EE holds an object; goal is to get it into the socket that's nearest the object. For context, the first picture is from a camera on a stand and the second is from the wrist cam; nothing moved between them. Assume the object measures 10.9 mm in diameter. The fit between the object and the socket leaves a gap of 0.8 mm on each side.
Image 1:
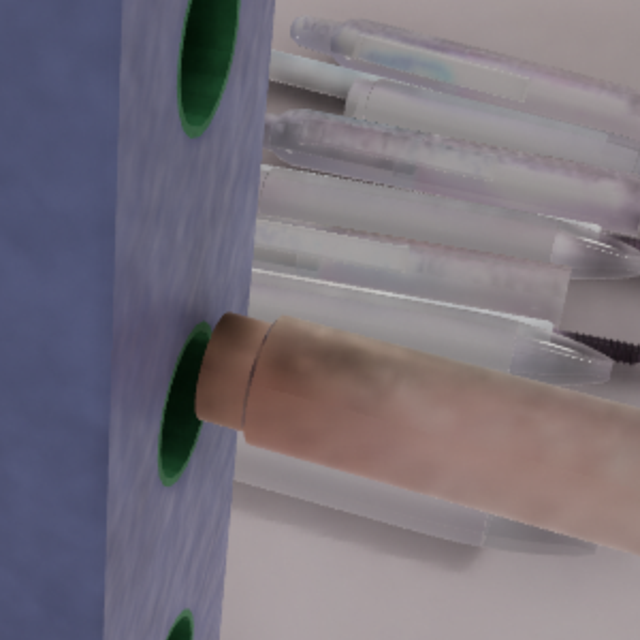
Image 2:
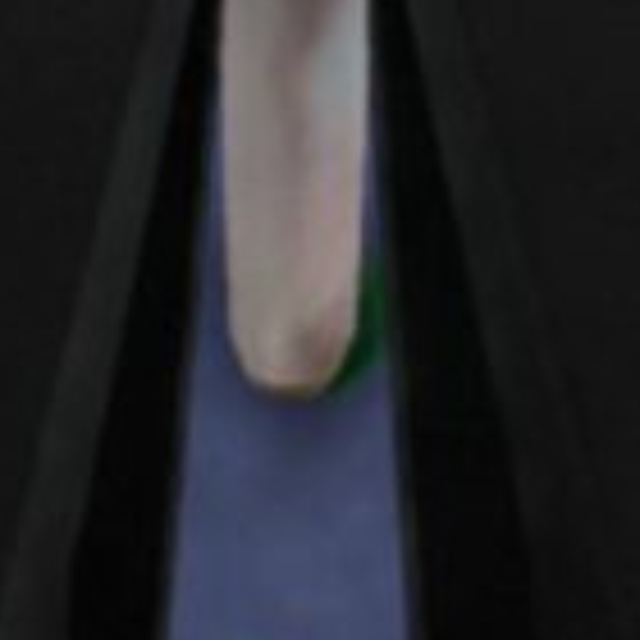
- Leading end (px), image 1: (215, 366)
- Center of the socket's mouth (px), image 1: (186, 404)
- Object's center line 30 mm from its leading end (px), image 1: (578, 465)
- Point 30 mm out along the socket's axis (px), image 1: (548, 489)
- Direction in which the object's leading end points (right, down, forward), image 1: [-0.93, -0.28, 0.25]
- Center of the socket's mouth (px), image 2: (314, 311)
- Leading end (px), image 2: (292, 341)
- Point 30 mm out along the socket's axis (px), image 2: (309, 124)
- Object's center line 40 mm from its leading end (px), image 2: (295, 61)
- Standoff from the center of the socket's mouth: 1.8 mm
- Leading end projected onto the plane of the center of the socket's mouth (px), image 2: (293, 351)
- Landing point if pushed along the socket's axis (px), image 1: (194, 361)
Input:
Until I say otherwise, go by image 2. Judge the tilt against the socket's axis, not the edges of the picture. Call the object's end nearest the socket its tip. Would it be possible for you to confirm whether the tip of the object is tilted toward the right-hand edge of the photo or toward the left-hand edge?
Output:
It is tilted toward the left-hand edge.
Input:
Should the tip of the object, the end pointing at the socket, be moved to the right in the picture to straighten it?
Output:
Yes
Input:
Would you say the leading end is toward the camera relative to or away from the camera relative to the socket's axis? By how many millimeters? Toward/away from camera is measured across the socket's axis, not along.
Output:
Toward, 3.0 mm
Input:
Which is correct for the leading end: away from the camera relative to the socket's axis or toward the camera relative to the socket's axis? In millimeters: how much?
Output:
Toward, 3.0 mm
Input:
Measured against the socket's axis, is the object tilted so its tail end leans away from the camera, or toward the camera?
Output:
Away
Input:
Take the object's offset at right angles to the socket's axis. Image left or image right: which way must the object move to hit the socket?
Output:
Image right
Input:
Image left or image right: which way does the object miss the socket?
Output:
Image left
